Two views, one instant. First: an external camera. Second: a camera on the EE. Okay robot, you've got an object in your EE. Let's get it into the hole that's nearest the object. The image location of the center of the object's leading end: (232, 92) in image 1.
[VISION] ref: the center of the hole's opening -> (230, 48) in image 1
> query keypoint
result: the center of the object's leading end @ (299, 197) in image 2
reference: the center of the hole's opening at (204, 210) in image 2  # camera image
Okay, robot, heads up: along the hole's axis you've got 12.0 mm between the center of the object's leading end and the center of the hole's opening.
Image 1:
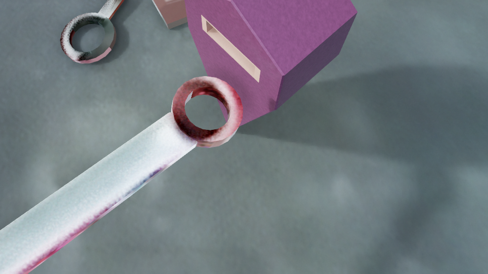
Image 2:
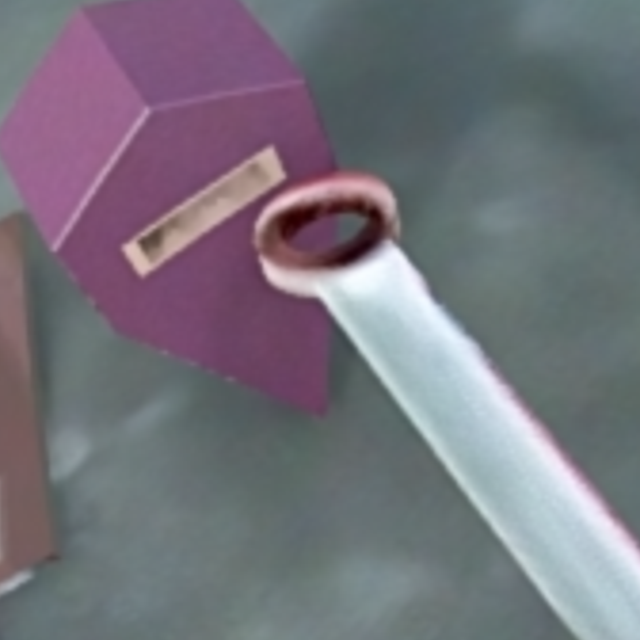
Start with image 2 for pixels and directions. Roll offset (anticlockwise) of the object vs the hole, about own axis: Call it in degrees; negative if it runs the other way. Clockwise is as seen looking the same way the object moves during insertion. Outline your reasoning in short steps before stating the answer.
Across its leading end, its midline runs from (271, 212) to (328, 182)
Matched to the hole, that would run from (272, 214) to (327, 179)
So it's rolled about 7° clockwise
Final answer: -7

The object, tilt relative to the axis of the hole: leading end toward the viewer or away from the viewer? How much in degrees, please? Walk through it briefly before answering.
Leading end at (299, 197)
50 mm back along its center line: (435, 368)
If it were straight, that would be at (450, 393)
The difference has a component of 25.2 px toward the viewer
At about 3.2 px/mm, that's 25.2 / 3.2 = 7.9 mm
Its back end leans asin(7.9 / 50) = 9° that way, so its leading end points away from the viewer
Final answer: 9° away
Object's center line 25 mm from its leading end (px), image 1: (175, 134)
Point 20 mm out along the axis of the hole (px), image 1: (188, 82)
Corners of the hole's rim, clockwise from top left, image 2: (135, 241), (260, 156), (272, 183), (152, 265)
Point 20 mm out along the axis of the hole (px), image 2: (252, 280)
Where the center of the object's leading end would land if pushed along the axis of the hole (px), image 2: (269, 157)
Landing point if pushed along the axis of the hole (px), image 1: (257, 71)

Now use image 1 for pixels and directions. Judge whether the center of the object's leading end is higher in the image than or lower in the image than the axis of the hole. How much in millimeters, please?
12.3 mm lower

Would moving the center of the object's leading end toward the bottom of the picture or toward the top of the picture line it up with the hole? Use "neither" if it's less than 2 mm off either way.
Up

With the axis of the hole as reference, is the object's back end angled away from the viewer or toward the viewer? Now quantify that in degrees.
8° toward

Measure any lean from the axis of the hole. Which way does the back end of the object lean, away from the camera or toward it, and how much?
Toward the camera, 8 degrees.
